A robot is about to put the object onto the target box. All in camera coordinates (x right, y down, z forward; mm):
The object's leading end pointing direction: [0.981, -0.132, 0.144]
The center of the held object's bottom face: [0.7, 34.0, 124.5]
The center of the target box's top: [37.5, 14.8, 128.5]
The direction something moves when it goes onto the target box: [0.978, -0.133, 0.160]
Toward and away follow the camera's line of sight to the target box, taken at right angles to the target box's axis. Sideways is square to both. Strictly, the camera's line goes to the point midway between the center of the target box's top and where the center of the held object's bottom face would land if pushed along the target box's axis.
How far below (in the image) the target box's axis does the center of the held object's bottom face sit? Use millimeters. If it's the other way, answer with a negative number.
+13
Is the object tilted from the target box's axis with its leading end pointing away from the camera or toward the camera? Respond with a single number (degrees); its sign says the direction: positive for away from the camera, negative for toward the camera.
-0.9
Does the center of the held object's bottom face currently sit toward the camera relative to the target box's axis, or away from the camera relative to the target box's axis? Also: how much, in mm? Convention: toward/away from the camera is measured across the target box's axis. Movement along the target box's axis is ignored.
away, 5 mm
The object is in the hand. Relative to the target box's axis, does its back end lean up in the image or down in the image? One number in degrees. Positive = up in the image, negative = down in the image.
+0.3
